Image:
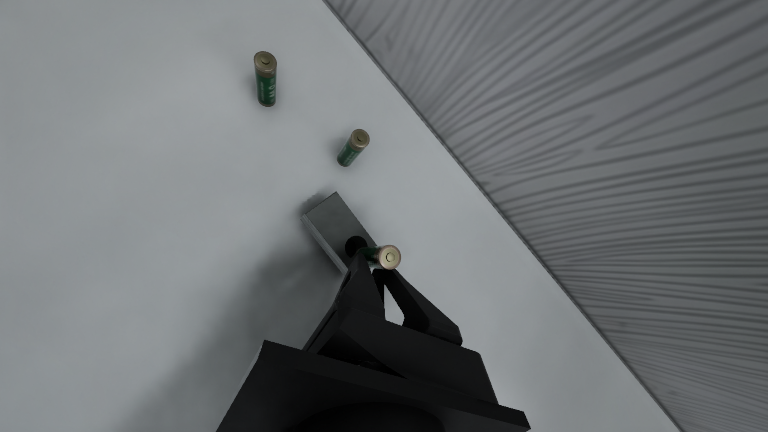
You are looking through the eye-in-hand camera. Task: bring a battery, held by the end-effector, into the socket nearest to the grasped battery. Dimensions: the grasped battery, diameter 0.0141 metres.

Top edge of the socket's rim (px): (356, 235)
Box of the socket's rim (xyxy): [344, 235, 367, 259]
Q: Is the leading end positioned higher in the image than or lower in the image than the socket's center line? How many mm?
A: Lower, 7.0 mm
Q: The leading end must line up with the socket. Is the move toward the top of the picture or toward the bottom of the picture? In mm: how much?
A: Up, 7.0 mm
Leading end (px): (363, 257)
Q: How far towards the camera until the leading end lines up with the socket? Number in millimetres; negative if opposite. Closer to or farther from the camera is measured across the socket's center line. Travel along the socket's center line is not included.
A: 5.2
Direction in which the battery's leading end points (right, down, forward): [-0.37, 0.13, 0.92]
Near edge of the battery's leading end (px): (354, 257)
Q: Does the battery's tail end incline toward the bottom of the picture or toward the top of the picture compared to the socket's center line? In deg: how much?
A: 0°
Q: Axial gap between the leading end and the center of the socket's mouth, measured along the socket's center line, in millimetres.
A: Can't tell exactly from this far: probably 0 to 17 mm. A closer look would help.
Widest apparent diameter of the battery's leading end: 20 px
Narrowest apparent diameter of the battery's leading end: 18 px
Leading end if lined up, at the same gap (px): (356, 247)
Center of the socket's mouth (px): (356, 247)
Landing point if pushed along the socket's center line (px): (363, 257)
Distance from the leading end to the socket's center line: 8.7 mm
